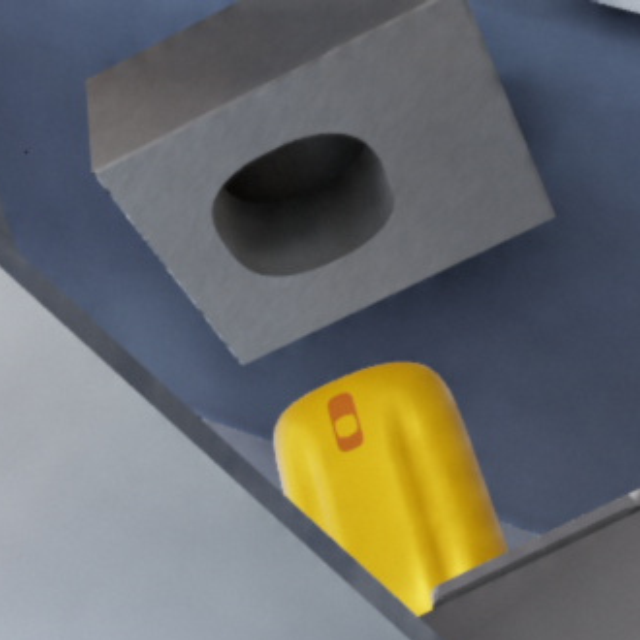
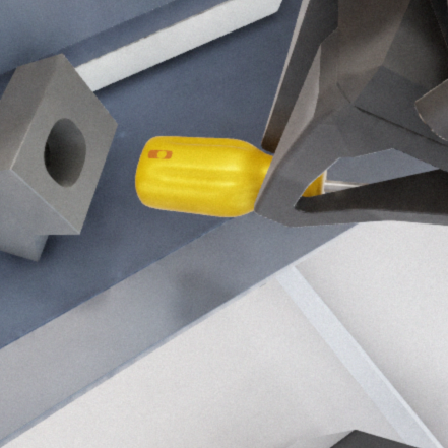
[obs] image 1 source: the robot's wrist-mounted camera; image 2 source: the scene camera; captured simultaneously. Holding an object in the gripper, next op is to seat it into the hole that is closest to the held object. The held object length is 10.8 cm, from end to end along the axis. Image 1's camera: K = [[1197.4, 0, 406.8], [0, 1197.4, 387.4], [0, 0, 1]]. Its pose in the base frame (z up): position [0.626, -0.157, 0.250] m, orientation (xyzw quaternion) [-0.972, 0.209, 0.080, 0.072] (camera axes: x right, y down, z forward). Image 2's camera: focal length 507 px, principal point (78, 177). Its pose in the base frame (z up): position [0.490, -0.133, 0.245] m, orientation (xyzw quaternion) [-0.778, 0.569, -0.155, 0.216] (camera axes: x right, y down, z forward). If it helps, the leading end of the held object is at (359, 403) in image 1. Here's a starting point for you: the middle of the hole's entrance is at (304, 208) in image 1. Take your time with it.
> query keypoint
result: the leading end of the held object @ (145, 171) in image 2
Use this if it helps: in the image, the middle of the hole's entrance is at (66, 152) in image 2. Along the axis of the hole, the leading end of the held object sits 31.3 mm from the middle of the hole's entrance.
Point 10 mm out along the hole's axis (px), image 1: (315, 246)
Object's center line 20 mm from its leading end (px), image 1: (393, 521)
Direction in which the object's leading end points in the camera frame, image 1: [-0.26, -0.81, 0.52]
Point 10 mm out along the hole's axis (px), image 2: (85, 149)
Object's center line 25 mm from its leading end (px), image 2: (209, 176)
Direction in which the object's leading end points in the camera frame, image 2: [-0.87, -0.08, 0.49]
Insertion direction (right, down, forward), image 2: [-0.78, 0.08, 0.62]
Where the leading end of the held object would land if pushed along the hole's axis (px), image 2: (81, 177)
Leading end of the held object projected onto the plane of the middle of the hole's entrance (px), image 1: (323, 273)
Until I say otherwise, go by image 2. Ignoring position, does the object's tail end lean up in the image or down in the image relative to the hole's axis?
Down
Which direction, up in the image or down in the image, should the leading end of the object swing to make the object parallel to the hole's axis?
Down
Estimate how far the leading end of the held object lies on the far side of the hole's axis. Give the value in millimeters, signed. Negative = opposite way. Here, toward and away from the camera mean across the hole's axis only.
8.4
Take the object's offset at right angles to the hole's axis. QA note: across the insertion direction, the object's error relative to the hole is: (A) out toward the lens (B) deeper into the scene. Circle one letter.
B
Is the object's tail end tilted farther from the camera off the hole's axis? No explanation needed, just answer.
Yes
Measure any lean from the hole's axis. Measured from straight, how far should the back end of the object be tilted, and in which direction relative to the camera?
8°, toward the camera
